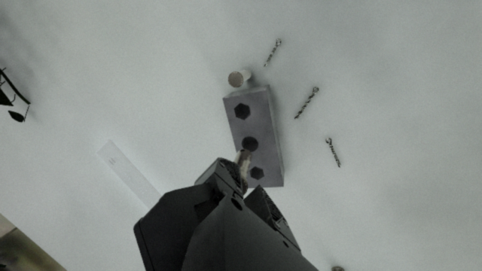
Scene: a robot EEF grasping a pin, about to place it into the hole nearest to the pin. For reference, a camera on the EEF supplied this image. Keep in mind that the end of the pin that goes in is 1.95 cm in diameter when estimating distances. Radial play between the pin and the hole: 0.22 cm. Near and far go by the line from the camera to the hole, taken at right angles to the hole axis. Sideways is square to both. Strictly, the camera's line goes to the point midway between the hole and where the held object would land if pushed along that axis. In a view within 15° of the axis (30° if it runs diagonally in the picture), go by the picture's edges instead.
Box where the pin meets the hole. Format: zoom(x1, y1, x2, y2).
zoom(190, 110, 290, 210)
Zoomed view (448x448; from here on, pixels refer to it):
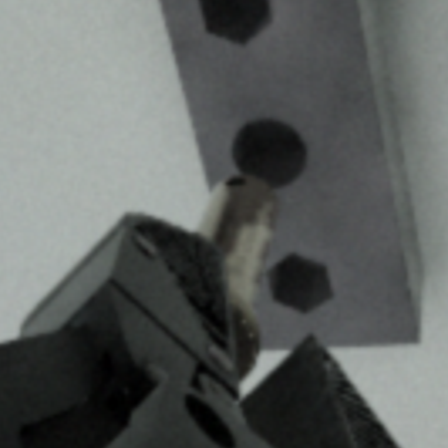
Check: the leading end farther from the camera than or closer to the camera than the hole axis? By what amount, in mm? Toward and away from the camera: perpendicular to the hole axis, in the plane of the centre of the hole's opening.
closer, 2 mm
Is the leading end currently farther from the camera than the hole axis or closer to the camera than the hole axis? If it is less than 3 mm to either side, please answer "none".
none
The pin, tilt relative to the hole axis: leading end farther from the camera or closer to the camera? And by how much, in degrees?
farther, 4°
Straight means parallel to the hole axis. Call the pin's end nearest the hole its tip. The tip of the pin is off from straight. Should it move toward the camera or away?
toward
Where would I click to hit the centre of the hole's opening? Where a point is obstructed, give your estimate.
[269, 153]
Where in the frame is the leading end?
[244, 206]
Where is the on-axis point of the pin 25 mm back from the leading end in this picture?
[228, 250]
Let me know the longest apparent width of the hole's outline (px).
76 px
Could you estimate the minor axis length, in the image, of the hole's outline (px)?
67 px
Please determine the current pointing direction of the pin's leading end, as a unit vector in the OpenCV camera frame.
[0.18, -0.34, 0.92]
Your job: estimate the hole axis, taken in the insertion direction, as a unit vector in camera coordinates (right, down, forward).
[0.23, -0.38, 0.89]
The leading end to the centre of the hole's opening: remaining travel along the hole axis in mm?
37 mm
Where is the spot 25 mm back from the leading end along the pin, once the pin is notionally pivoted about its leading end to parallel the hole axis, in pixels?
[223, 254]
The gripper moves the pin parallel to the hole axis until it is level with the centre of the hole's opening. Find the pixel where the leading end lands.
[270, 149]
